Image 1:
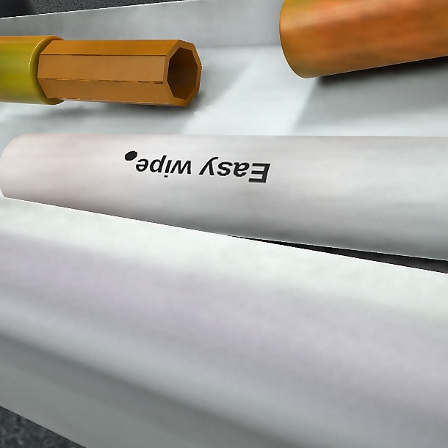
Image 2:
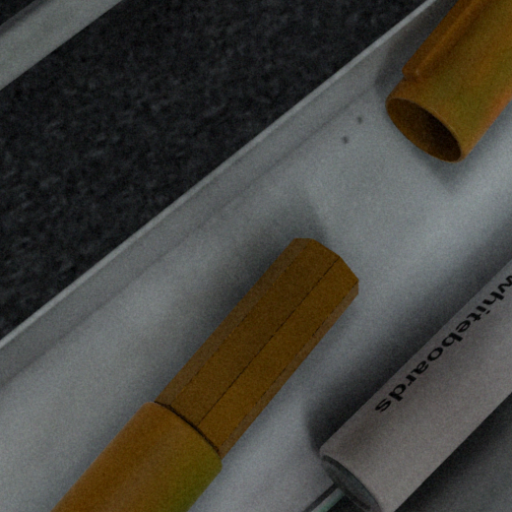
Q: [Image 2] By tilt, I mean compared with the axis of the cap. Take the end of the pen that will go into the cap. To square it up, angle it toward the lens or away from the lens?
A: Toward the lens
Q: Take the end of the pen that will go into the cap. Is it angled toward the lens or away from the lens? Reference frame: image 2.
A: Away from the lens
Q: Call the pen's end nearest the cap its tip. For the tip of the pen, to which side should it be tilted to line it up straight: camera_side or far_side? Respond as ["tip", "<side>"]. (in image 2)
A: ["tip", "camera_side"]
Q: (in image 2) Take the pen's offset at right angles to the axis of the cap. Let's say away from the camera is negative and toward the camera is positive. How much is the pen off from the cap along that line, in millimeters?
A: -3.3 mm
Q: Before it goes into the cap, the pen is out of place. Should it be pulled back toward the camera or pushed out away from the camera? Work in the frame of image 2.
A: Pulled back
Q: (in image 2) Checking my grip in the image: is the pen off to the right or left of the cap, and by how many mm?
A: Right, 2.1 mm
